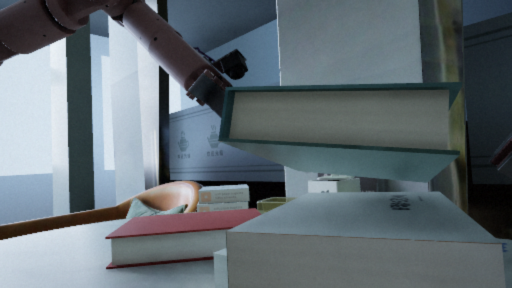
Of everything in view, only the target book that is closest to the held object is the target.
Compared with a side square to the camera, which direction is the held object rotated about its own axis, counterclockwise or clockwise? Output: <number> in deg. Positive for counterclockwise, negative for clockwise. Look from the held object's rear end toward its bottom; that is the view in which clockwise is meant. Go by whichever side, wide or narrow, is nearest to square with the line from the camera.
-9
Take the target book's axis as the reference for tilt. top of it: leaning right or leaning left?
right
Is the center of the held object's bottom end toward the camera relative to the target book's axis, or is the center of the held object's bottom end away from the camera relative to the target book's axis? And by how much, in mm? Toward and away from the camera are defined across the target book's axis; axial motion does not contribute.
Unclear from this view: somewhere between 12.0 mm toward and 13.0 mm away. I'd look again from closer, or from another side.
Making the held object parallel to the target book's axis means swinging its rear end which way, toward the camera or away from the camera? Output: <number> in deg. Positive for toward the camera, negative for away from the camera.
+8
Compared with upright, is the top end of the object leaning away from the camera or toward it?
away
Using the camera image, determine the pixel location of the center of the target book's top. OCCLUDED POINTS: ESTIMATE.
(360, 206)
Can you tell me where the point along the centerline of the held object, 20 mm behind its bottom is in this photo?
(346, 145)
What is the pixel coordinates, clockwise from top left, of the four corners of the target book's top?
(225, 231), (308, 192), (439, 191), (503, 243)
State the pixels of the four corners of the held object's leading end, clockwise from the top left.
(218, 141), (459, 155), (427, 182), (298, 171)
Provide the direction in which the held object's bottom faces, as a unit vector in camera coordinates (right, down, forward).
[-0.12, 0.98, -0.14]
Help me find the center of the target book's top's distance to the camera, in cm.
31.7 cm
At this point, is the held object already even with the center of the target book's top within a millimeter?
No
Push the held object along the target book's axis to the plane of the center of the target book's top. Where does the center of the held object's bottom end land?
(347, 205)
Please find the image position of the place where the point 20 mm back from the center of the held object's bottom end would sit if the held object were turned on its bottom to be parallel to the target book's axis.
(343, 145)
